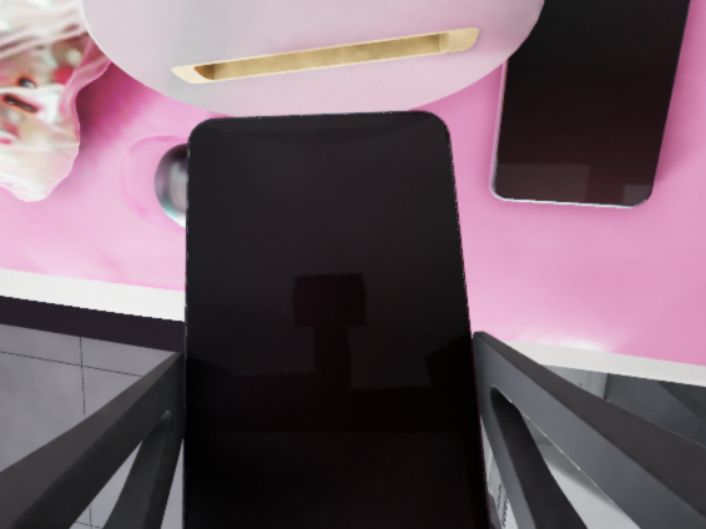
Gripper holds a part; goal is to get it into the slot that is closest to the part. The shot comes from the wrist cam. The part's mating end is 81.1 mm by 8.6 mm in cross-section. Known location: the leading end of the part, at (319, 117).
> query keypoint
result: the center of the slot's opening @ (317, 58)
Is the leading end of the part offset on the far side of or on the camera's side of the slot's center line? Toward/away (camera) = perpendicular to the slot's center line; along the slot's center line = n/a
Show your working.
Leading end at (319, 117), slot at (317, 58)
Gap along the axis ≈ 20.3 mm
Pushed straight in, it lands at (317, 54)
Its miss has a component of 4.6 px towards the camera
Scale that way ≈ 1.55 px/mm
Offset = 4.6 / 1.55 = 3.0 mm
Final answer: camera's side
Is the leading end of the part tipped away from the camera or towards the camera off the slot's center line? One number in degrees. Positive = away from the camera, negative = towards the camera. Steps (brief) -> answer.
If it were straight, the part would be seen about 71° from end-on
It's seen about 64° from end-on
Its rear end leans 71 - 64 = 7° towards the camera, so its leading end points away from the camera
Final answer: 7
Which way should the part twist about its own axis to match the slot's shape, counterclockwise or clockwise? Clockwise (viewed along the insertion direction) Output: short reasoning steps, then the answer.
Across its leading end, its midline runs from (204, 121) to (433, 113)
Matched to the slot, that would run from (213, 130) to (437, 102)
So it's rolled about 11° clockwise
Final answer: counterclockwise
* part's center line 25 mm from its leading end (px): (323, 193)
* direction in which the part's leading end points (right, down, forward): [-0.05, -0.99, 0.16]
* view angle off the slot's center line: 63°
